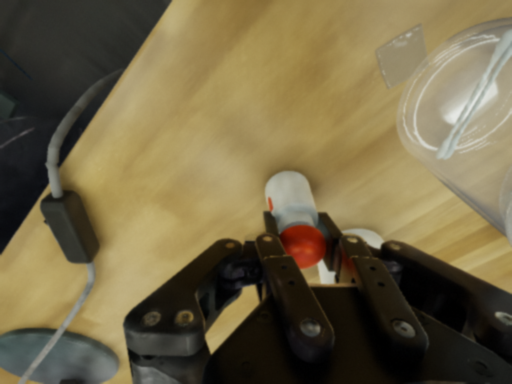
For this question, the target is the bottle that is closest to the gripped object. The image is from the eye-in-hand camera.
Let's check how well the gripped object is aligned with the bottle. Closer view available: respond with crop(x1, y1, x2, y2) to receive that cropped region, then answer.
crop(270, 180, 370, 280)
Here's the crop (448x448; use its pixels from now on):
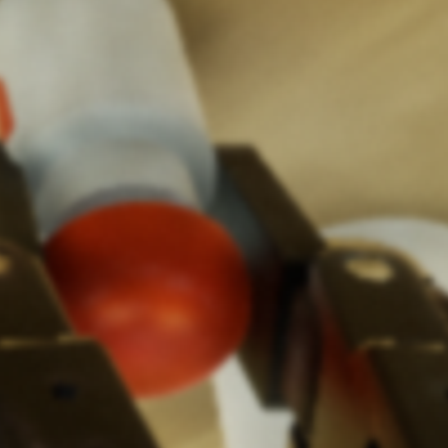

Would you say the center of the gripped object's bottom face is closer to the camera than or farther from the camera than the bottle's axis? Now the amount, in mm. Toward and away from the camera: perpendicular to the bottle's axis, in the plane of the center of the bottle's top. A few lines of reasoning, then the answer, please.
Leading end at (132, 283), bottle at (125, 245)
Gap along the axis ≈ 4.0 mm
Pushed straight on, it lands at (127, 262)
Its miss has a component of 16.7 px farther from the camera
Scale that way ≈ 5.28 px/mm
Offset = 16.7 / 5.28 = 3.2 mm
Final answer: farther, 3.2 mm

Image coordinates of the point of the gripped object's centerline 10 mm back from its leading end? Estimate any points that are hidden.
(145, 340)

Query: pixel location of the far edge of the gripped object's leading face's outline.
(150, 356)

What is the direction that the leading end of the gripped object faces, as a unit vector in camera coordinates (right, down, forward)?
[-0.02, -0.55, 0.84]
